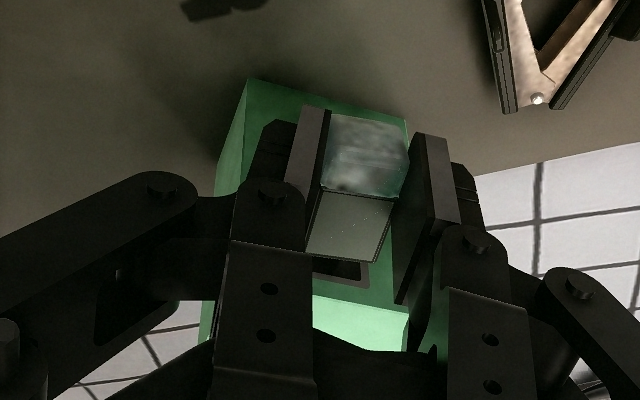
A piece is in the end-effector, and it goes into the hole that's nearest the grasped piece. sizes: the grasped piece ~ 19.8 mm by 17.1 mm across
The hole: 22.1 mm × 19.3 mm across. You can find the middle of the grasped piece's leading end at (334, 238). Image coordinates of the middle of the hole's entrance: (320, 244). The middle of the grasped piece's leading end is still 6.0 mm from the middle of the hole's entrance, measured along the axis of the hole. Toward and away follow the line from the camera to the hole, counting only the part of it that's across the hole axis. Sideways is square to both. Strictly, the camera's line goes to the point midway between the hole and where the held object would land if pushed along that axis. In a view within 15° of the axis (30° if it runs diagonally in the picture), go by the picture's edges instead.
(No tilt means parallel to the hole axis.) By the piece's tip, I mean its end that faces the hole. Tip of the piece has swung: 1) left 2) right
2
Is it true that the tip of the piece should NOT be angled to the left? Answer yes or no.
no
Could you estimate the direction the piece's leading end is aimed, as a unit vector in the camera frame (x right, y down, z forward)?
[-0.23, 0.76, 0.61]
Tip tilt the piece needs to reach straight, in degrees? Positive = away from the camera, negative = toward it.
+4°
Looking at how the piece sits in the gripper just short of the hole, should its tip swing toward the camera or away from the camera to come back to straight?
Its tip should swing 4° away from the camera.
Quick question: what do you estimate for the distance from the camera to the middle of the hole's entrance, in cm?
19.2 cm
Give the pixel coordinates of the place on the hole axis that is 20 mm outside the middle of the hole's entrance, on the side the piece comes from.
(348, 193)
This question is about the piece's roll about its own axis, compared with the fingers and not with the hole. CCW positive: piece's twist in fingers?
+9°
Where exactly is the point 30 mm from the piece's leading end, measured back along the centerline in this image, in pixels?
(366, 142)
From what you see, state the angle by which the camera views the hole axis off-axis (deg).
45°
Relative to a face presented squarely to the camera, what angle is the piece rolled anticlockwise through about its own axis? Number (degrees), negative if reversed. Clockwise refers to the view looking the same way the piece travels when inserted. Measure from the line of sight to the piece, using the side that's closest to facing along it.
16
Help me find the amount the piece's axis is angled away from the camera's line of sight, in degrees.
50°
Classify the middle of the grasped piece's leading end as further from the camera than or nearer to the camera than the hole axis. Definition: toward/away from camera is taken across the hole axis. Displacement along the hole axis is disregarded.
nearer
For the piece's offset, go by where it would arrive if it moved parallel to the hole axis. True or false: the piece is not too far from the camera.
True
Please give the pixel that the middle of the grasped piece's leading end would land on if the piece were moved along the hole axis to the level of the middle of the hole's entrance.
(326, 252)
